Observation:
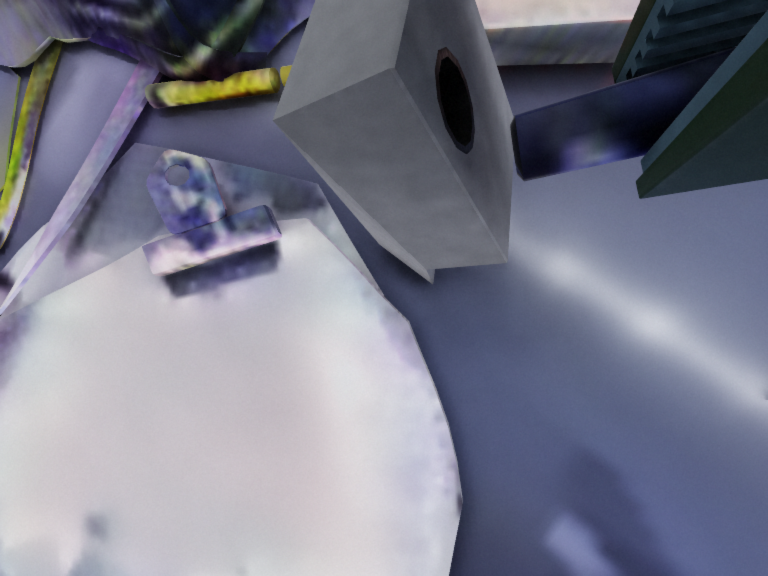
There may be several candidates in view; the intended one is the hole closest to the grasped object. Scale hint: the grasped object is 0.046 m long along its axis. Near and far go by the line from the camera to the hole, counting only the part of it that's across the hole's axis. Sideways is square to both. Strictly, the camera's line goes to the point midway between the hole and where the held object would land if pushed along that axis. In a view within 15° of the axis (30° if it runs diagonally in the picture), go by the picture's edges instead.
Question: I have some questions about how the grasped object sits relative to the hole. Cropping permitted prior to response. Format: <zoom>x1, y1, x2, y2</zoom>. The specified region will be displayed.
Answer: <zoom>358, 0, 768, 410</zoom>
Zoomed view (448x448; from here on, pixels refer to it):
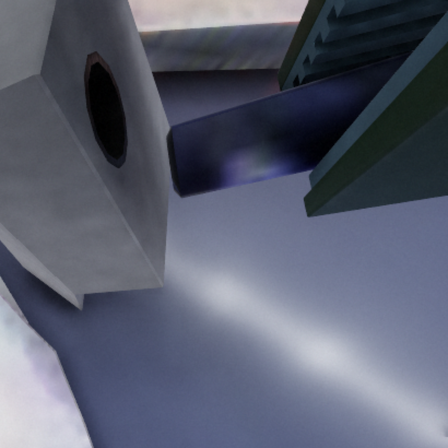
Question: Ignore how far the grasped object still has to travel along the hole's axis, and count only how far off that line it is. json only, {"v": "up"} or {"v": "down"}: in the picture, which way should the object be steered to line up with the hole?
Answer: {"v": "up"}
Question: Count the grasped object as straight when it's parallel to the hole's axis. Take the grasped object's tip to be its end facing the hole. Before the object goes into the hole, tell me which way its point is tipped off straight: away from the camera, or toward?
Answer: Toward
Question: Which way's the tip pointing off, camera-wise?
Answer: Toward the camera.
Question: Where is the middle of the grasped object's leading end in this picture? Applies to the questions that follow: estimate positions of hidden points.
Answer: (170, 164)
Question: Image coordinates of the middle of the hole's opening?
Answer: (108, 113)
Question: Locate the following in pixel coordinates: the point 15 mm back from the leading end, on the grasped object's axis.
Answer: (266, 140)
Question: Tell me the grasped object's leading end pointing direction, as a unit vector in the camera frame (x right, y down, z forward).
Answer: [-0.91, 0.12, 0.40]
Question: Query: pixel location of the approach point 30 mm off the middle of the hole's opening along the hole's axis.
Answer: (298, 48)
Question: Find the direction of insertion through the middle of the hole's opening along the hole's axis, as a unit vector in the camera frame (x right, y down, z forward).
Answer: [-0.84, 0.05, 0.54]
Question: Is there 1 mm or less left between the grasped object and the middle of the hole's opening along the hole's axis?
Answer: No
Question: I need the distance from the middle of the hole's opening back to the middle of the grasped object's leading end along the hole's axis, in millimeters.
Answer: 10
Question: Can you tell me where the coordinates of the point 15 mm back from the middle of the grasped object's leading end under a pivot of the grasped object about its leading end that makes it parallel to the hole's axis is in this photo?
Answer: (267, 140)
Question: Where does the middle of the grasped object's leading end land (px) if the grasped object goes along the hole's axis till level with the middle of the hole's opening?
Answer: (114, 178)
